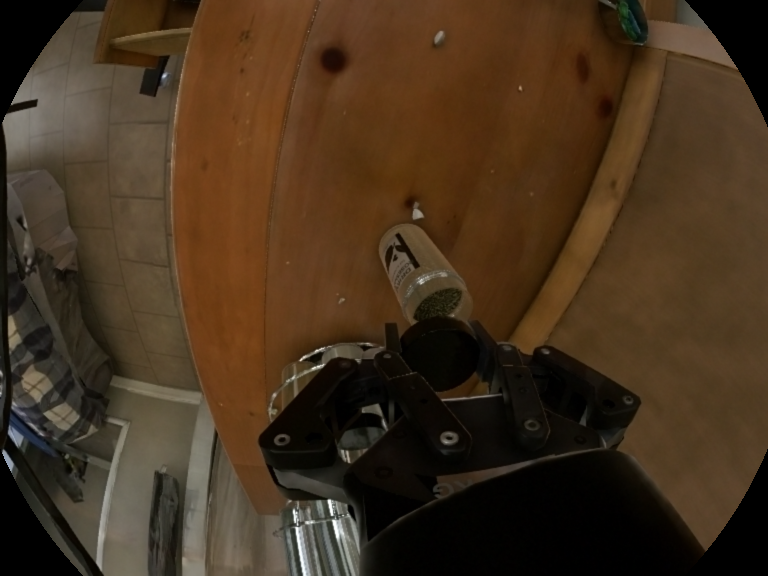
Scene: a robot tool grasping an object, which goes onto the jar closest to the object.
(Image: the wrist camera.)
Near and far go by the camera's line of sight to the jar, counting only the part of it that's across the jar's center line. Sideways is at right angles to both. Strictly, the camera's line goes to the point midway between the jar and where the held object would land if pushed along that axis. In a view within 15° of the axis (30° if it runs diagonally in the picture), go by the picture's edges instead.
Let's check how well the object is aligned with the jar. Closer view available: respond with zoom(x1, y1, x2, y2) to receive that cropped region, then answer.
zoom(360, 220, 540, 400)
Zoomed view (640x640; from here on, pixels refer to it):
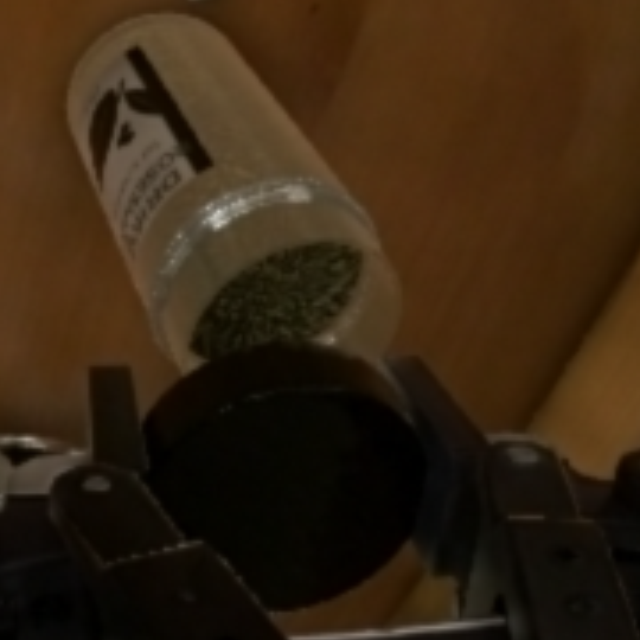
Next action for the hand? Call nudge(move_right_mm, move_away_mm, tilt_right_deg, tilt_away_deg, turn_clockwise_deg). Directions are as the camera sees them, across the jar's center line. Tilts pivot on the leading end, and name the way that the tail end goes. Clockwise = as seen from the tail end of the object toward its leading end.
nudge(12.8, -3.9, 4, 12, 0)
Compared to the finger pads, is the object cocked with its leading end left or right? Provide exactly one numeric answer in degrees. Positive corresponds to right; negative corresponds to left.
-2
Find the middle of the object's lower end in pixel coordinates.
(270, 461)
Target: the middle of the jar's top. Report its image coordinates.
(295, 335)
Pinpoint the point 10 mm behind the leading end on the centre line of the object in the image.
(283, 502)
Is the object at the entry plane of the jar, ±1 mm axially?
No
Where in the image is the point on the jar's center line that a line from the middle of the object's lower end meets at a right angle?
(336, 409)
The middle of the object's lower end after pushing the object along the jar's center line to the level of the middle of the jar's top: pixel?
(234, 385)
